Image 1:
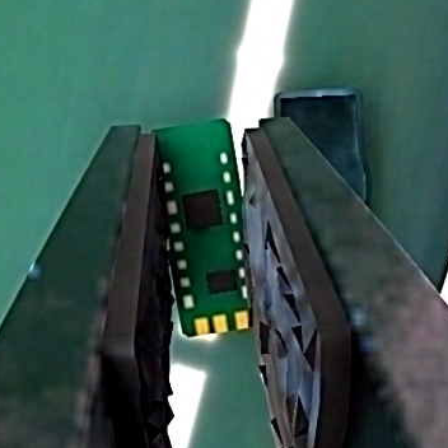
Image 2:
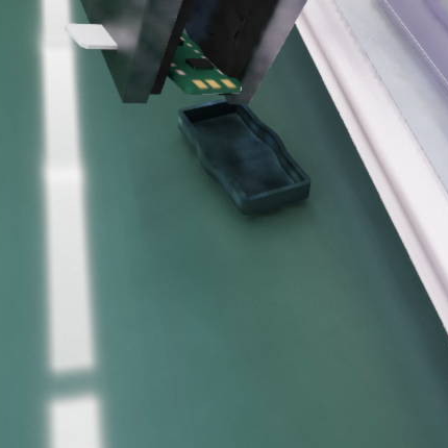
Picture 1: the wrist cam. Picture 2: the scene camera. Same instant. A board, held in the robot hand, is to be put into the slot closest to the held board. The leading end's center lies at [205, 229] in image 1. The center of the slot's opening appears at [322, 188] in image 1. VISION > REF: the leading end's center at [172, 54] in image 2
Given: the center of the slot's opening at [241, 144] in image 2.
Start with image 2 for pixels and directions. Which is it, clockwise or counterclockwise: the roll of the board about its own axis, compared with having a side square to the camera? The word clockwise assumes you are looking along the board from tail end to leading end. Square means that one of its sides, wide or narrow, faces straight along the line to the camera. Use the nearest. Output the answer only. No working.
counterclockwise

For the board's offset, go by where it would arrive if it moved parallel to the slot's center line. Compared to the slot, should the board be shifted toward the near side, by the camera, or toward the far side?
Toward the far side, 8 mm.

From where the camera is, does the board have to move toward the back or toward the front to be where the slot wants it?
back

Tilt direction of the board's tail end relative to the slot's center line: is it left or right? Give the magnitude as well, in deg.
12° right

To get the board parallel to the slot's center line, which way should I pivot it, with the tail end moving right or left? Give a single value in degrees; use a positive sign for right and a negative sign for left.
-12

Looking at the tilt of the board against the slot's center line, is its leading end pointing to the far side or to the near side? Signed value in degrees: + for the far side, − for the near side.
-8

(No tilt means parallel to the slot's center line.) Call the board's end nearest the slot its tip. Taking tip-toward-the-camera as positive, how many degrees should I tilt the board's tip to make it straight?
-8 degrees

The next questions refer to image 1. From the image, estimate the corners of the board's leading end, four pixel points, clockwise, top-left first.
[147, 130], [229, 117], [261, 322], [183, 335]

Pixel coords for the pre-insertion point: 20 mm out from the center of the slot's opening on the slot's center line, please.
[318, 210]

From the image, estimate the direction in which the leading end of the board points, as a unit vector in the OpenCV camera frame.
[0.00, -0.03, 1.00]

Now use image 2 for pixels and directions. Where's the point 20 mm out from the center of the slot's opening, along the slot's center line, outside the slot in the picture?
[244, 54]

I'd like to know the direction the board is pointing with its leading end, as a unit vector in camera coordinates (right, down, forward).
[-0.27, 0.75, 0.60]

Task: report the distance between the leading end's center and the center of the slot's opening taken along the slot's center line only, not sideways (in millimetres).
24

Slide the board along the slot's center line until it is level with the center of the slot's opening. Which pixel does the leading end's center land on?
[177, 166]

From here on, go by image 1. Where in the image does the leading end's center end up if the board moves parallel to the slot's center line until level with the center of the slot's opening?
[236, 199]

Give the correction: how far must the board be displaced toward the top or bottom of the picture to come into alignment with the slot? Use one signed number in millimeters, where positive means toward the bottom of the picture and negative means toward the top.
-2 mm

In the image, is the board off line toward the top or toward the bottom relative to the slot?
Toward the bottom
